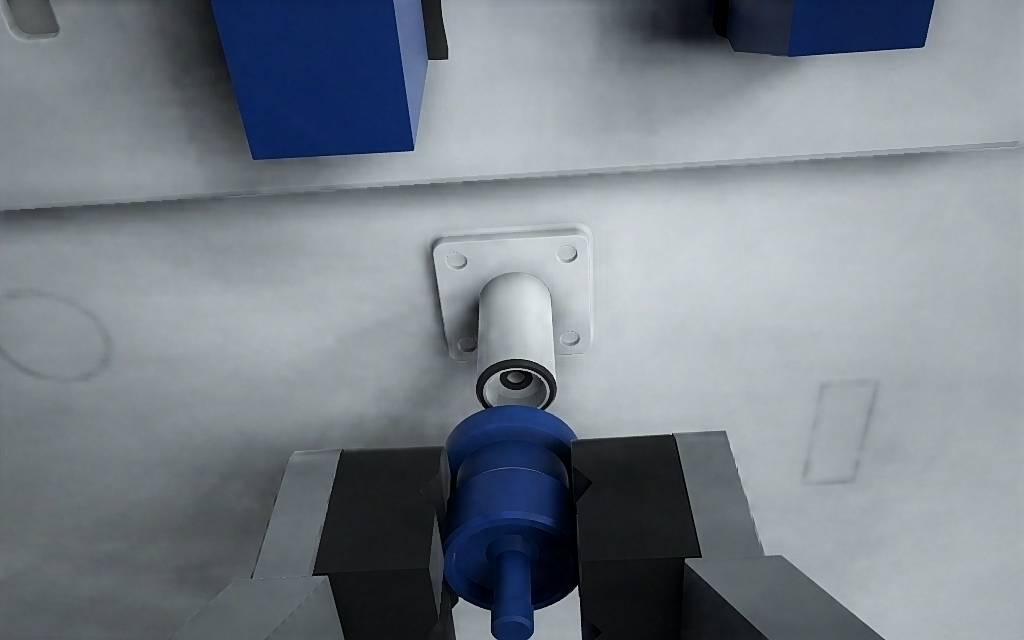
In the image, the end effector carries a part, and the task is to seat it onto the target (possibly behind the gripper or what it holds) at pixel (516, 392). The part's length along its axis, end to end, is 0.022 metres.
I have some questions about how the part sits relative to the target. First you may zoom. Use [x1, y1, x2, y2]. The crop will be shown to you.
[240, 140, 740, 640]
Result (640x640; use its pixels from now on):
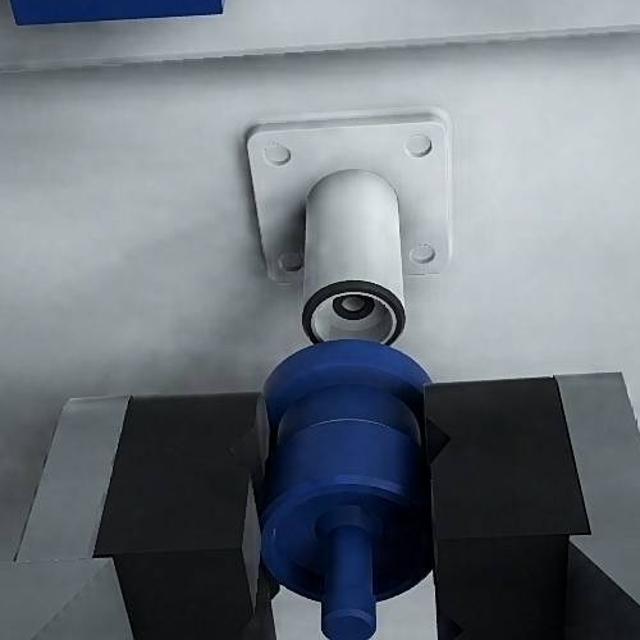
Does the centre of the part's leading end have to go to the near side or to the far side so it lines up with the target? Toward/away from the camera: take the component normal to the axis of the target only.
Near side
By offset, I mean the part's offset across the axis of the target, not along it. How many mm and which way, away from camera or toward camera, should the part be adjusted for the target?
6.1 mm toward the camera.
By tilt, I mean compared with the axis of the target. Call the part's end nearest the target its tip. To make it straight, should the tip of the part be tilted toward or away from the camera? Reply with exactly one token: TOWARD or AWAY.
TOWARD
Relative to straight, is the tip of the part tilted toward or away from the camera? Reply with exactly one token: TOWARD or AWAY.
AWAY
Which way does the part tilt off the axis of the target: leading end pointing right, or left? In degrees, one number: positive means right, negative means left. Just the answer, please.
0
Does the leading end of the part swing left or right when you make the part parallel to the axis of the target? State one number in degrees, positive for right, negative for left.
0
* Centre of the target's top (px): [353, 323]
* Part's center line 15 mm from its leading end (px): [348, 547]
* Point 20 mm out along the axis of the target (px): [356, 528]
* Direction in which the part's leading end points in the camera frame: [0.00, -0.55, 0.84]
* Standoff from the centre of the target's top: 3.2 mm
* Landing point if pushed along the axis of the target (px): [348, 376]
